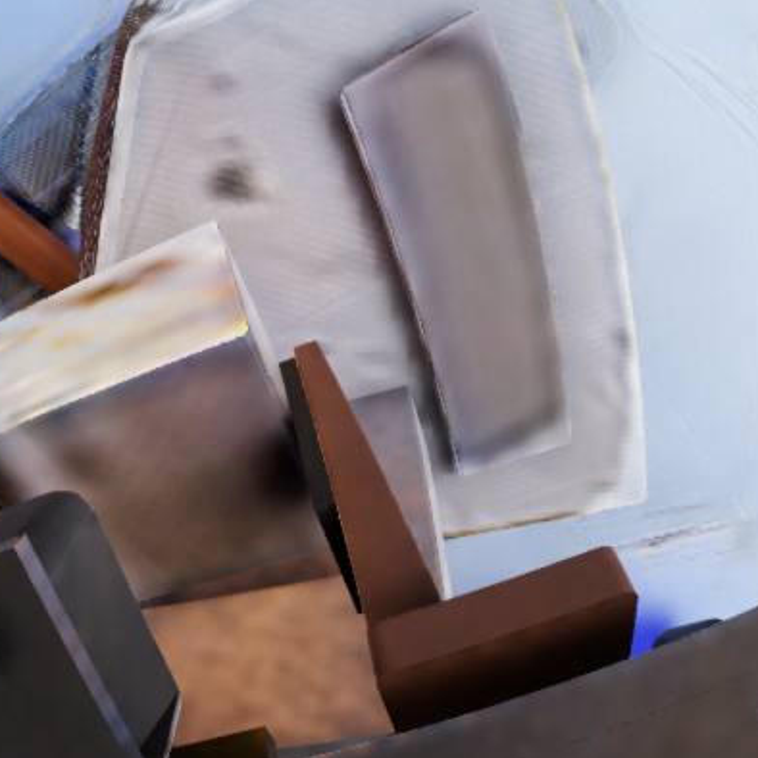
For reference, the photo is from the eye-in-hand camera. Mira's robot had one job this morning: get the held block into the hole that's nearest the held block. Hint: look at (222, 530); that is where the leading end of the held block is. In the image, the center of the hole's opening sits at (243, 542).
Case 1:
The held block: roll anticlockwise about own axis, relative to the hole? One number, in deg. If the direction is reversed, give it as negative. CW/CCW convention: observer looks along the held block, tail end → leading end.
9

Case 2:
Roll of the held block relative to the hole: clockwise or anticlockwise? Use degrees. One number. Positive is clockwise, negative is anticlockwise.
-9

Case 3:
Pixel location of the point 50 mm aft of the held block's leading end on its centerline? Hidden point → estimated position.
(124, 397)

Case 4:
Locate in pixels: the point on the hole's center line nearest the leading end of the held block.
(235, 528)

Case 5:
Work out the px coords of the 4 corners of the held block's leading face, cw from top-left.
(118, 514), (313, 447), (342, 548), (128, 613)

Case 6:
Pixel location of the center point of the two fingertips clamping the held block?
(170, 462)

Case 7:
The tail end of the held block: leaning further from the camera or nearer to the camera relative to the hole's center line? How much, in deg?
nearer, 18°

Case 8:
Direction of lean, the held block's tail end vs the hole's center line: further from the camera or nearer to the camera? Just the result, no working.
nearer

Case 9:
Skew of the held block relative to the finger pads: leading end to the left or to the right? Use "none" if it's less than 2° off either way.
none

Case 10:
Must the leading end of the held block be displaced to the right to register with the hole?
yes

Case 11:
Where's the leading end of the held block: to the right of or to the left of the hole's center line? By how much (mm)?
left, 2.8 mm

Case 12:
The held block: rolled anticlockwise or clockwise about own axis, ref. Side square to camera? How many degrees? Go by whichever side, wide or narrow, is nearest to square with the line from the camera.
clockwise, 22°

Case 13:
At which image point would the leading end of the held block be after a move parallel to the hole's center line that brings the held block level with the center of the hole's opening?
(229, 544)

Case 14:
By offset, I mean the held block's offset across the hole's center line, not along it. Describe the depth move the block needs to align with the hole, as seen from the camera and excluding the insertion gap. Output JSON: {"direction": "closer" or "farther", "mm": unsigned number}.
{"direction": "closer", "mm": 1.6}

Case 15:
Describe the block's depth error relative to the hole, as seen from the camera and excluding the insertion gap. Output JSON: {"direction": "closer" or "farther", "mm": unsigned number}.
{"direction": "farther", "mm": 1.6}

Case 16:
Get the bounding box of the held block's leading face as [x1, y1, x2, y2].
[118, 447, 342, 613]

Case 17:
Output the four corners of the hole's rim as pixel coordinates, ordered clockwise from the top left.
(146, 519), (358, 467), (364, 570), (123, 617)
